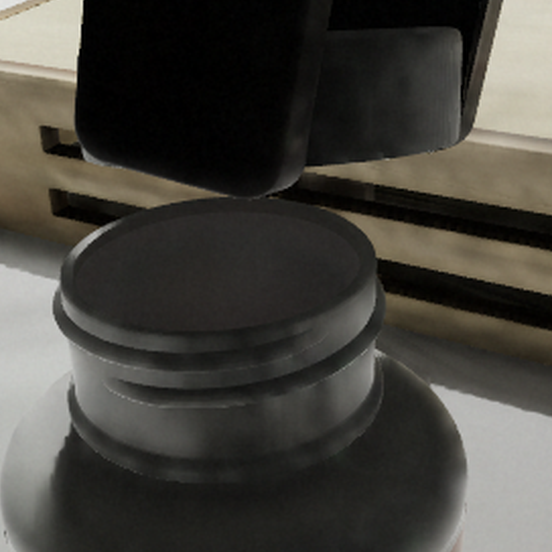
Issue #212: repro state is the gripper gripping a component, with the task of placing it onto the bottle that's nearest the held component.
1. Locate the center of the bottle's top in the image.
(215, 258)
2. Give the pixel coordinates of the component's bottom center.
(267, 146)
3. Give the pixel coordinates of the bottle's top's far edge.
(215, 195)
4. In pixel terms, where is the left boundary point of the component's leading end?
(84, 155)
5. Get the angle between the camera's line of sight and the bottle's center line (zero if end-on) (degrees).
64 degrees
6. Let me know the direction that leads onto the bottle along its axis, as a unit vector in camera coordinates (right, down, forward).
[0.09, 0.81, 0.57]
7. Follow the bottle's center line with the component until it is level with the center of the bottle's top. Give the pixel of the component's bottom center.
(270, 228)
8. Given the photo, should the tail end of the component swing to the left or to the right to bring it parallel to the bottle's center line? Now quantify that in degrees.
left, 1 degree
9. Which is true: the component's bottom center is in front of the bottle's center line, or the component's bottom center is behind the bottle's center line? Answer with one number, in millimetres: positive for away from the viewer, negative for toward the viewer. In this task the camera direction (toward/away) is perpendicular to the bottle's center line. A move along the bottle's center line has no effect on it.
6.7
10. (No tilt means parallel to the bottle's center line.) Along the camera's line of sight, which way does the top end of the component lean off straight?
Away from the camera
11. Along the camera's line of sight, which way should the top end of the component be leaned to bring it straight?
Toward the camera
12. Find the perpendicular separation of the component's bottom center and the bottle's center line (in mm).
9.2 mm
